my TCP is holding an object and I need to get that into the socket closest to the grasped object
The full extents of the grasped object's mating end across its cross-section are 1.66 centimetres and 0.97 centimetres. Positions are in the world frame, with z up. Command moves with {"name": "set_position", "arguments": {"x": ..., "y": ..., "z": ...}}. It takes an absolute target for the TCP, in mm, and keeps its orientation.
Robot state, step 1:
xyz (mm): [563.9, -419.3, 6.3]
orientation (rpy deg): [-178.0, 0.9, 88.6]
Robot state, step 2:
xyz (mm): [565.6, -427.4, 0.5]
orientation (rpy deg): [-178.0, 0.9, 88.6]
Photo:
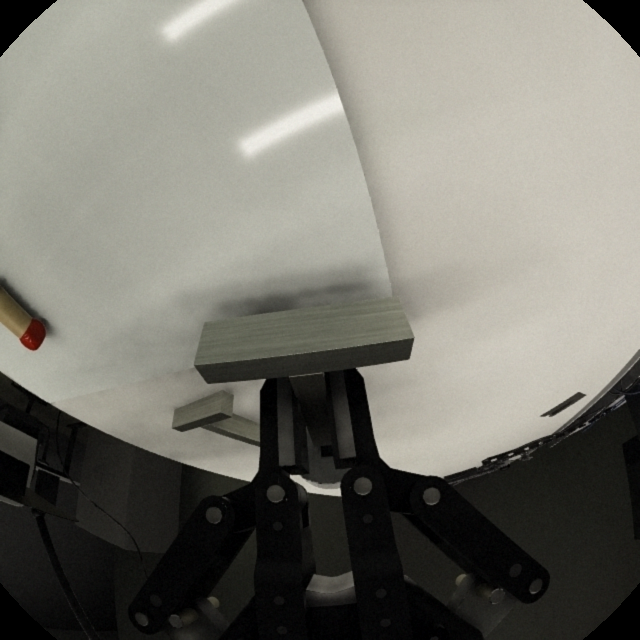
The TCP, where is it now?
[565.6, -427.4, 0.5]
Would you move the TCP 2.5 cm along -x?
{"name": "set_position", "arguments": {"x": 540.6, "y": -427.4, "z": 0.5}}
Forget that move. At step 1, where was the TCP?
[563.9, -419.3, 6.3]
